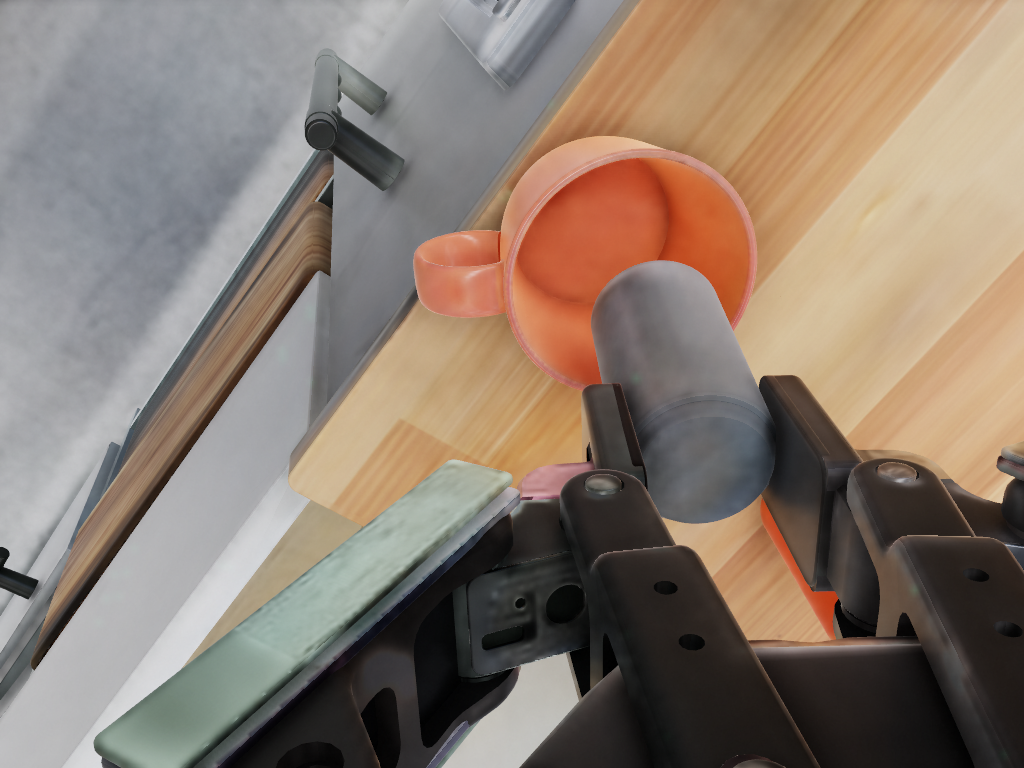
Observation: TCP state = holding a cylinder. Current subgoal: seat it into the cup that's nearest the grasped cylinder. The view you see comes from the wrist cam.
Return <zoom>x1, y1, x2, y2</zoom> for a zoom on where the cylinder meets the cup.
<zoom>300, 30, 900, 630</zoom>
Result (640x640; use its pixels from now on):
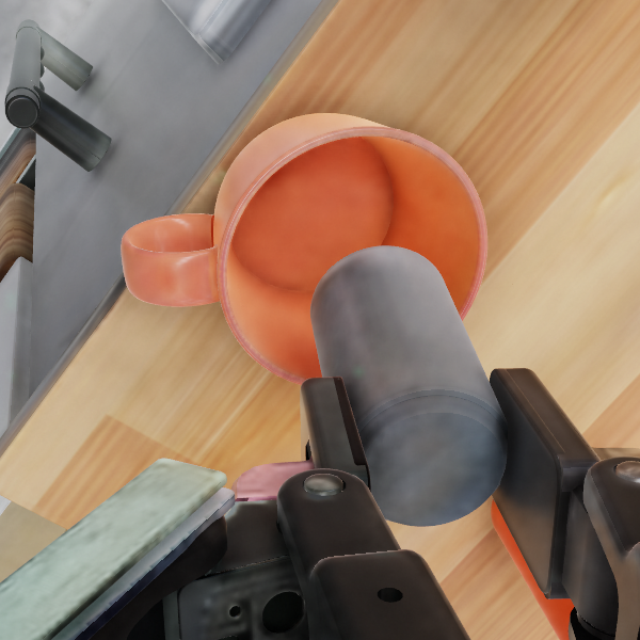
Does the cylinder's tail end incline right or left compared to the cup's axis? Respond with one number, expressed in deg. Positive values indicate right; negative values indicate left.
-8
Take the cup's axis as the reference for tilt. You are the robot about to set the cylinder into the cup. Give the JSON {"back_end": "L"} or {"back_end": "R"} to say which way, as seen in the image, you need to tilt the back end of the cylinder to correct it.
{"back_end": "R"}
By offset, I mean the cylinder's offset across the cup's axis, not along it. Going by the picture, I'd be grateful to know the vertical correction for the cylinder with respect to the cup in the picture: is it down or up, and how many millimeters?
Up, 6.1 mm
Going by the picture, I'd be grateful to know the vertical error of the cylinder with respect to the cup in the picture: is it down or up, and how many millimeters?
Down, 6.1 mm
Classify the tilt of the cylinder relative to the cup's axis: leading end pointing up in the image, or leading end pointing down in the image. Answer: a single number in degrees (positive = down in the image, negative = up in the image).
-5
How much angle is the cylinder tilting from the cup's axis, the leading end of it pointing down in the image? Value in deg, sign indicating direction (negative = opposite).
-5
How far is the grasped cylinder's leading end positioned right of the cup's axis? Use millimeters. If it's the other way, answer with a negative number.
3.0
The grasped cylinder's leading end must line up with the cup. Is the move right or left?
left
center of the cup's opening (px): (355, 267)
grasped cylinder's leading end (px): (378, 307)
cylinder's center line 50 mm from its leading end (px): (424, 453)
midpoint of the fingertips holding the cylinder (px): (414, 423)
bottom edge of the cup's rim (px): (348, 383)
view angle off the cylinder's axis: 30°
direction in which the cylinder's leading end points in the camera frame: [-0.02, -0.53, 0.84]
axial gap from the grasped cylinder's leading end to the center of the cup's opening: 7.4 mm
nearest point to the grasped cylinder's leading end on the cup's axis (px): (366, 280)
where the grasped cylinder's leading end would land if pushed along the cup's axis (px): (367, 293)
